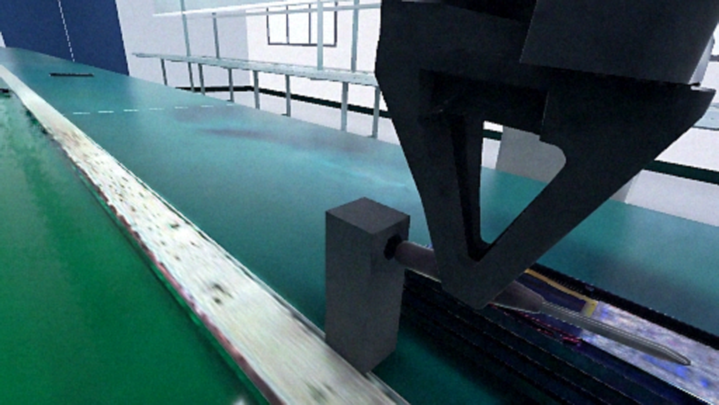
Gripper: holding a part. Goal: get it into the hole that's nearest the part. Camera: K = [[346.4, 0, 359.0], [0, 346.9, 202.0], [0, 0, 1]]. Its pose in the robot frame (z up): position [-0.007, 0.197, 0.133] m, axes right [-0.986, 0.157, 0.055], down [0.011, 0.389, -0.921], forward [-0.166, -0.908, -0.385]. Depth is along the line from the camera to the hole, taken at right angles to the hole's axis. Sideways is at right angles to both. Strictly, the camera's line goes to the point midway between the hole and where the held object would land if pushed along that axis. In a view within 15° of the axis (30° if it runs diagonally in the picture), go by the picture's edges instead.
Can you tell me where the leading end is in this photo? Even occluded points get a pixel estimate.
(399, 251)

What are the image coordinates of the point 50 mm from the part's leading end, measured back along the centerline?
(530, 301)

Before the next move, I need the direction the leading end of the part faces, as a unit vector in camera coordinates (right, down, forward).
[-0.72, -0.21, 0.66]

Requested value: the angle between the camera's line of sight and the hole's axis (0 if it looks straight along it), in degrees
59°

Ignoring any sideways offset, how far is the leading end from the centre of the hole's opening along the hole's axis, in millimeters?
3.5 mm

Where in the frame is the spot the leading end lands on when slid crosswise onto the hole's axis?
(399, 250)

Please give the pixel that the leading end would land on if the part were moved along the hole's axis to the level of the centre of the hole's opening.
(392, 247)

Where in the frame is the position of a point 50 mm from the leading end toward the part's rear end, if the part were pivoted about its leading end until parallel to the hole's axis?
(526, 315)

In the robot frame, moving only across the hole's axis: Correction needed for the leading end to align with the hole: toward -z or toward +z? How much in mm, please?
+z, 0.5 mm

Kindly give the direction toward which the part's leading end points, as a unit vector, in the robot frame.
[0.59, -0.80, -0.10]

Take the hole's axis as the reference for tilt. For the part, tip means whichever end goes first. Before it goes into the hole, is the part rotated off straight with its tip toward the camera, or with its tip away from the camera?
It's rotated with its tip away from the camera.

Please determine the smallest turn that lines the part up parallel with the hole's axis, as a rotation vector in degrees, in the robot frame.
[-5, -3, 0]

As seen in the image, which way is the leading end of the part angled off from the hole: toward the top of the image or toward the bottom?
bottom

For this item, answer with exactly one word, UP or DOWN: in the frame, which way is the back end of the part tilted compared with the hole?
UP
